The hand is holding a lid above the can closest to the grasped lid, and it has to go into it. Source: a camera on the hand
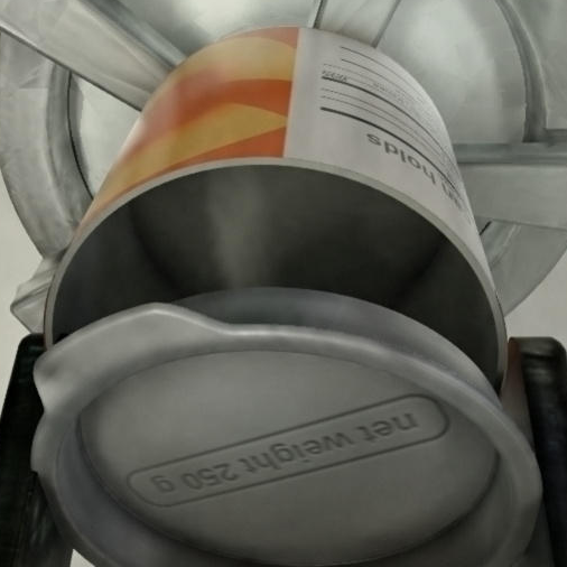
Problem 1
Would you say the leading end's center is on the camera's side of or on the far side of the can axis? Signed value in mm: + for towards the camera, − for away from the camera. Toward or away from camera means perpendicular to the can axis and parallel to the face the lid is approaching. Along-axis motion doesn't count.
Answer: -10.0

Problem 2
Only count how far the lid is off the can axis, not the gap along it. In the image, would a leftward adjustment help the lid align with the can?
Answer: Yes

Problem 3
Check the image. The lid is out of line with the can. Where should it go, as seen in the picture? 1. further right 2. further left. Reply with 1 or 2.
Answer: 2

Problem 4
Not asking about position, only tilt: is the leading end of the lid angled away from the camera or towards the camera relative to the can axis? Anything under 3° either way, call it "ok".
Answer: towards

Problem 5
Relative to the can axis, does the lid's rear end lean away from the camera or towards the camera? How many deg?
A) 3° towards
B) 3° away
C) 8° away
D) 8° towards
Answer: C

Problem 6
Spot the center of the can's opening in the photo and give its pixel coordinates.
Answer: [269, 363]

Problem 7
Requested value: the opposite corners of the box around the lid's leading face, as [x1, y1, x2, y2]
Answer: [71, 288, 507, 563]

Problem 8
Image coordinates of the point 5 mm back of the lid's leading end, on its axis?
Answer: [281, 477]

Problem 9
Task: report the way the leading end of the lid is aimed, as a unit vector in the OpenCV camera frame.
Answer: [0.10, -0.60, 0.79]

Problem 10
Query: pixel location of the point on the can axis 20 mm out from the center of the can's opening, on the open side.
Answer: [258, 474]

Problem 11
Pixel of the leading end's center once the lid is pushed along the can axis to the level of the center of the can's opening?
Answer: [285, 418]

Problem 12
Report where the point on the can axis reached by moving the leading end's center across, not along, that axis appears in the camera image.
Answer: [266, 390]

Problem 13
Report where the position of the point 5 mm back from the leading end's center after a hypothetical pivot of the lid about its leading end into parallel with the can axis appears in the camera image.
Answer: [281, 474]
